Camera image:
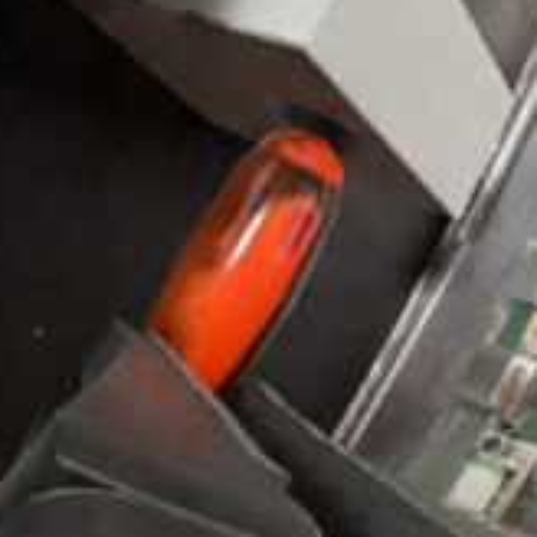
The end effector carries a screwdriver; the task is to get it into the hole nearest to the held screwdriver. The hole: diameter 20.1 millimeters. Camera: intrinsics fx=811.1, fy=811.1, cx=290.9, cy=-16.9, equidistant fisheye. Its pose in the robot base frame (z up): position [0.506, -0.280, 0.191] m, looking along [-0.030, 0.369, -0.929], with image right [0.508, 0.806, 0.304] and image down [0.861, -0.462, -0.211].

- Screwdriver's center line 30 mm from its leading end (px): [223, 302]
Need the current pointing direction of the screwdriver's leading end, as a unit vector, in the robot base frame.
[-0.47, 0.88, 0.01]
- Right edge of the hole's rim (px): [374, 158]
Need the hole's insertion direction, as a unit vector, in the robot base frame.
[-0.46, 0.89, 0.00]
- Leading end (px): [314, 139]
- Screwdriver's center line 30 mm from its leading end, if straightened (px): [222, 302]
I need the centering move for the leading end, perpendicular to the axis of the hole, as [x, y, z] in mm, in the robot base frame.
[0.6, 0.3, -2.0]
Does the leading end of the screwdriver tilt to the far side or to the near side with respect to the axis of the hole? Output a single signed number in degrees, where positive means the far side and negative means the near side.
0
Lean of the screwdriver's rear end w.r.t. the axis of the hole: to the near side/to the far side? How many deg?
0 degrees
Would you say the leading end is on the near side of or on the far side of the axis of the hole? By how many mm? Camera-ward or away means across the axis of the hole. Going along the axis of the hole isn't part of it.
Unclear from this view: somewhere between 7.0 mm to the near side and 5.0 mm to the far side. A closer look or another angle would help.
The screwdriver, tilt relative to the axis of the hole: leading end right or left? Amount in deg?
0 degrees
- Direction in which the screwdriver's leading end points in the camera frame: [0.48, -0.81, 0.33]
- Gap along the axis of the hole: 2.3 mm
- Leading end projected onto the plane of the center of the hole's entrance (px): [321, 126]
